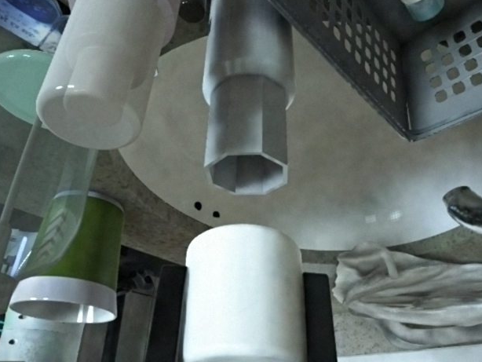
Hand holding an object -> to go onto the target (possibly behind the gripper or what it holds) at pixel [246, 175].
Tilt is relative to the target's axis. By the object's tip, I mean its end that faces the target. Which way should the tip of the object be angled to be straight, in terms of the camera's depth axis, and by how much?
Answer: Toward the camera, 8°
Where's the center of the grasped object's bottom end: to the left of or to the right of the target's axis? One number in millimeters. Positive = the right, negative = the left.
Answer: 0
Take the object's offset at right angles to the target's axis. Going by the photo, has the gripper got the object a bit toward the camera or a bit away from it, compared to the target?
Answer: A bit away from the camera, 3 mm.
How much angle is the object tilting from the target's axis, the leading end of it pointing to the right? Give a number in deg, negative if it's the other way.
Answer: 0
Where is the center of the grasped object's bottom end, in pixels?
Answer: [244, 250]
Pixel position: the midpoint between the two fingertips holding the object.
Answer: [244, 281]
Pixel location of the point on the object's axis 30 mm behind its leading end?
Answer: [241, 354]
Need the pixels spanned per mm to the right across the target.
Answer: 3.0
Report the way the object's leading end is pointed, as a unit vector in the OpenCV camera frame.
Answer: [0.02, -0.78, 0.63]
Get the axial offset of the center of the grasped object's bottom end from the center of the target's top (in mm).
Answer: 25 mm
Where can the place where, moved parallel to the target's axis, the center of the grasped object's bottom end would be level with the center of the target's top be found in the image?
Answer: [246, 180]
